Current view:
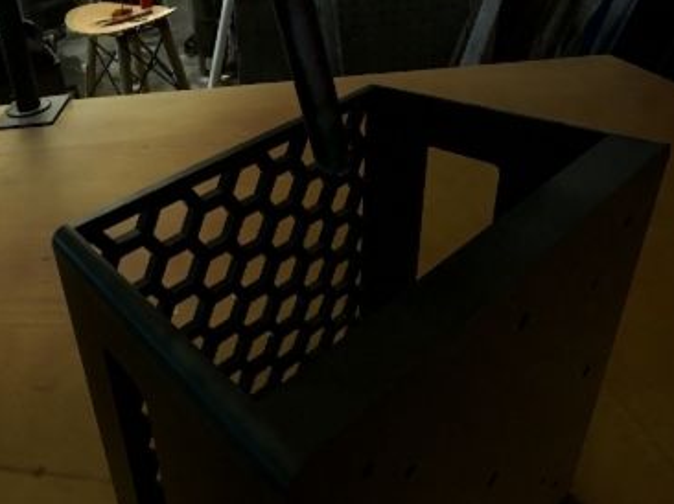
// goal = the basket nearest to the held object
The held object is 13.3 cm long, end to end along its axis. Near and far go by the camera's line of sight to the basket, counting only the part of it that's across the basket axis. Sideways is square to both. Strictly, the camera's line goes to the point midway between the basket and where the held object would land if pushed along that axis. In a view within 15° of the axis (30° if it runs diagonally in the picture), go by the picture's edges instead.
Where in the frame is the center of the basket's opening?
(340, 181)
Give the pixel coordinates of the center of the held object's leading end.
(334, 165)
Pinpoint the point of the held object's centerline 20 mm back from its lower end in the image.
(318, 101)
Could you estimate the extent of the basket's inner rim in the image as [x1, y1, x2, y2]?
[72, 86, 609, 404]
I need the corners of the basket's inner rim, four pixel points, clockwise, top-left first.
(72, 228), (375, 86), (609, 134), (256, 404)
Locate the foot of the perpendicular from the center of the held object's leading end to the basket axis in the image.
(340, 173)
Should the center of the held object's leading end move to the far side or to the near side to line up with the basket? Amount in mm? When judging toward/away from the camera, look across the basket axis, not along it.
4 mm to the near side
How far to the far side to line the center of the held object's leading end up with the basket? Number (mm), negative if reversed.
-4
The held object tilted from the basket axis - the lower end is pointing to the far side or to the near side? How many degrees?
9° to the far side
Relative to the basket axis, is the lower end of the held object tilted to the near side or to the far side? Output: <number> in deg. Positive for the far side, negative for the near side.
9
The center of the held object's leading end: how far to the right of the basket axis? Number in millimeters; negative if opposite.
-1
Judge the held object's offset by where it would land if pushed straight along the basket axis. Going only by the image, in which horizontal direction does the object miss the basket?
Leftward
